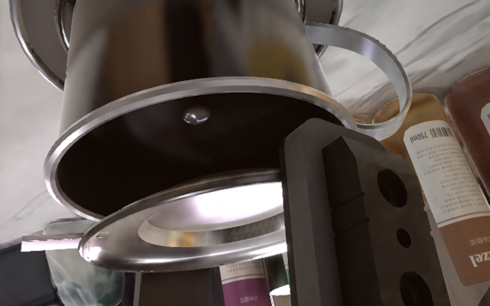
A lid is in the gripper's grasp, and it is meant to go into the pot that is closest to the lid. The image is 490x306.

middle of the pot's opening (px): [210, 179]
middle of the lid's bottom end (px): [227, 199]
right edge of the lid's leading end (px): [310, 185]
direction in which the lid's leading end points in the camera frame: [-0.19, -0.89, 0.41]
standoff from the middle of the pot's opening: 3.5 mm
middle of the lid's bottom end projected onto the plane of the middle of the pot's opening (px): [225, 187]
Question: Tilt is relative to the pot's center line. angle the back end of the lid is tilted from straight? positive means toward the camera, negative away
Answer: -3°
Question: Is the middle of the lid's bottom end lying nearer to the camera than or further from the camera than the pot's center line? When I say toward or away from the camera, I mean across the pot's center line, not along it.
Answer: further
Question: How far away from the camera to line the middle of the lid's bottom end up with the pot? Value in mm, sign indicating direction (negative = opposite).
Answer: -6.6
